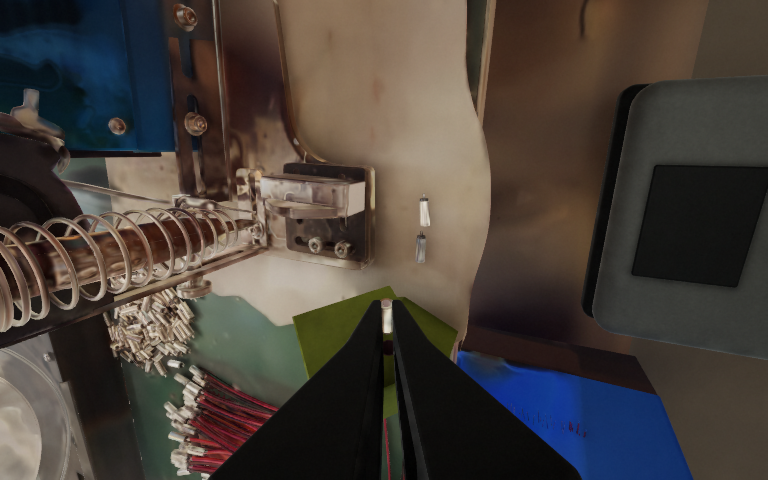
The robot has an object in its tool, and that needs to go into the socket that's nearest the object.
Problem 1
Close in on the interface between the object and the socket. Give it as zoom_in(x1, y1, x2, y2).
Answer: zoom_in(330, 280, 430, 380)
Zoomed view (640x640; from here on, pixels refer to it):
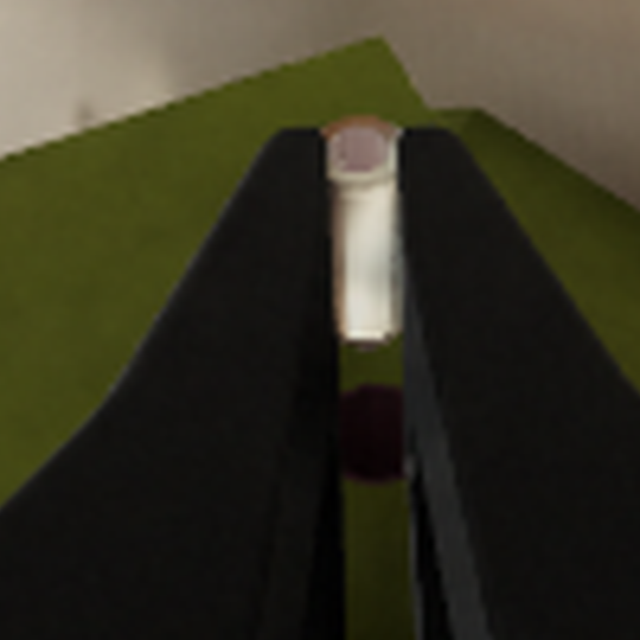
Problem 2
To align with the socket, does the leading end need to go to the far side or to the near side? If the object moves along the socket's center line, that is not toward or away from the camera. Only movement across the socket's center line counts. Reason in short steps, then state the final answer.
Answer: Leading end at (367, 344), socket at (375, 433)
Gap along the axis ≈ 10.8 mm
Pushed straight in, it lands at (372, 459)
Its miss has a component of 26.6 px to the near side
Scale that way ≈ 14.43 px/mm
Offset = 26.6 / 14.43 = 1.8 mm
Answer: Far side
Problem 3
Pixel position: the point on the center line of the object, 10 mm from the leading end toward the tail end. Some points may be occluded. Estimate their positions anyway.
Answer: (362, 232)
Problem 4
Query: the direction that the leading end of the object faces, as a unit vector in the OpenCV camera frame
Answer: [0.04, 0.78, 0.63]
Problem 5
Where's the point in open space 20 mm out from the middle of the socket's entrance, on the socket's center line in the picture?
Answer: (366, 210)
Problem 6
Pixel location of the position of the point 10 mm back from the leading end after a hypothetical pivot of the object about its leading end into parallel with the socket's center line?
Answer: (362, 227)
